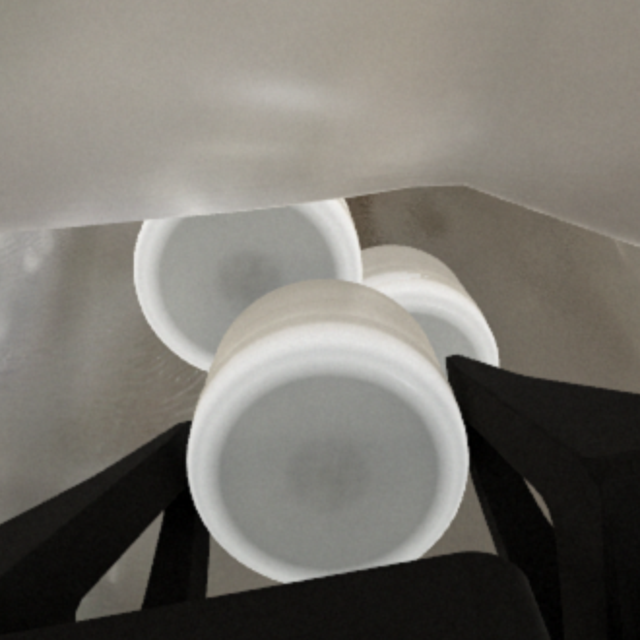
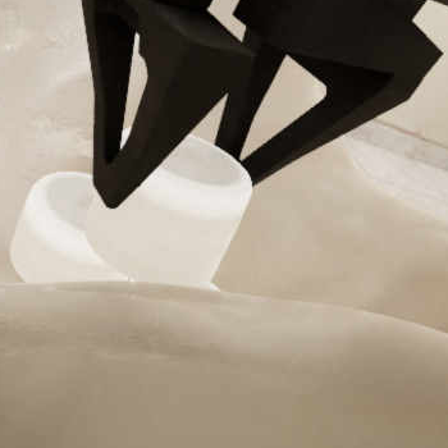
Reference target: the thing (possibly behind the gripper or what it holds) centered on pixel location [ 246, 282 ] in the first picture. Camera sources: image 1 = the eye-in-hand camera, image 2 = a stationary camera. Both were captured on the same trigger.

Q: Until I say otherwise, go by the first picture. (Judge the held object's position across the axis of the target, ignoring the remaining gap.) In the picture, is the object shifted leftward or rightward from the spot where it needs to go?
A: It's shifted rightward.
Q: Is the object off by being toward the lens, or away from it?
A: Away from the lens, 24.7 mm.
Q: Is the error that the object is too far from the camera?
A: Yes
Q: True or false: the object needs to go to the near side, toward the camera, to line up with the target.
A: True
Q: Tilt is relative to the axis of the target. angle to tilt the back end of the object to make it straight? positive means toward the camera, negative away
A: -4.2°
